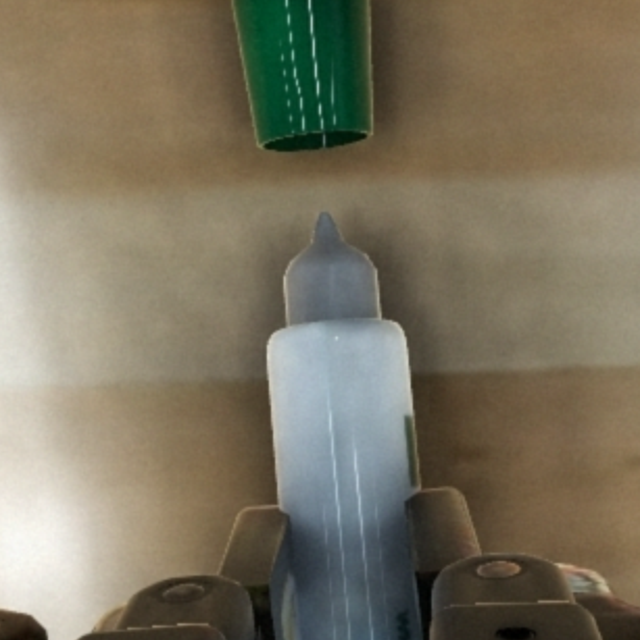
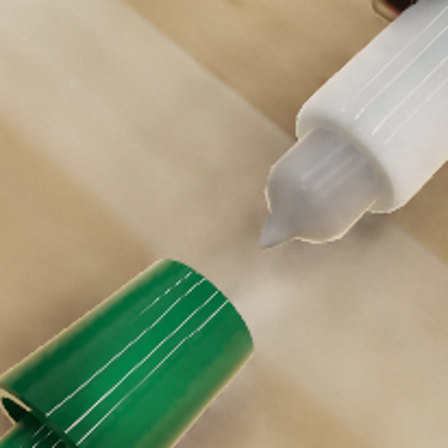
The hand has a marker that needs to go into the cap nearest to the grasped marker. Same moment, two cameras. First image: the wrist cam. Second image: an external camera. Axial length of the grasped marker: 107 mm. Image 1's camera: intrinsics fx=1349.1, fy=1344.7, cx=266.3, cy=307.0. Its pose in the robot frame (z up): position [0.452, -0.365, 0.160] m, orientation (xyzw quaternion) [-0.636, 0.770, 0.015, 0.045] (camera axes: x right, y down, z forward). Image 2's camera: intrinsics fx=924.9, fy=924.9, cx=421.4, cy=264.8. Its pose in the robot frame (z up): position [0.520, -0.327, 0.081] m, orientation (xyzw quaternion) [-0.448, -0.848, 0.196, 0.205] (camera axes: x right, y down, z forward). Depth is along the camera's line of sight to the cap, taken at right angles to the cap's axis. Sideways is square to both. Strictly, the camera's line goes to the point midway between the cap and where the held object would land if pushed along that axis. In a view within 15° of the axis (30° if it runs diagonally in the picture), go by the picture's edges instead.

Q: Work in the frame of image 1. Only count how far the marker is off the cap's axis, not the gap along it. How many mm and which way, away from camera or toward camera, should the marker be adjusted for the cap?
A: 1.7 mm away from the camera.
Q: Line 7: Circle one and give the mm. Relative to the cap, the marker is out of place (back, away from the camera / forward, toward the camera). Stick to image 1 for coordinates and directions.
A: Forward, toward the camera, 1.7 mm
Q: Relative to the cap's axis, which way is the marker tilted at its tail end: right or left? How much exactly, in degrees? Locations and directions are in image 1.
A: 1 degree left
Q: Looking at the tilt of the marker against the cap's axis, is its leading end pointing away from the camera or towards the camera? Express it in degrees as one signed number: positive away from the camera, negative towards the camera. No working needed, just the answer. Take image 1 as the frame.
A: 7
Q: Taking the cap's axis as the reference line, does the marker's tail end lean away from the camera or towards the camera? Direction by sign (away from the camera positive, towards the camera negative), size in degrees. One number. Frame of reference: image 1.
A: -7
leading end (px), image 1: [324, 212]
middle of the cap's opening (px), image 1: [315, 141]
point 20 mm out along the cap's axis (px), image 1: [330, 294]
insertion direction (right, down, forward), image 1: [-0.10, -0.99, 0.04]
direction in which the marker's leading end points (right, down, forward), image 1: [-0.08, -0.98, 0.16]
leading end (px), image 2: [261, 247]
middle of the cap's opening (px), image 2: [205, 309]
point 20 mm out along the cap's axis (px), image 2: [318, 204]
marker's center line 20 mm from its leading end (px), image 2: [368, 140]
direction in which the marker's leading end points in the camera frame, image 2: [-0.61, 0.68, -0.41]
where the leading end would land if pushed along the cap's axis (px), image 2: [203, 300]
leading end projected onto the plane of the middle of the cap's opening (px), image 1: [316, 138]
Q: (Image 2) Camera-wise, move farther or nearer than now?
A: Farther
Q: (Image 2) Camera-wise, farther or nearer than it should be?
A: Nearer
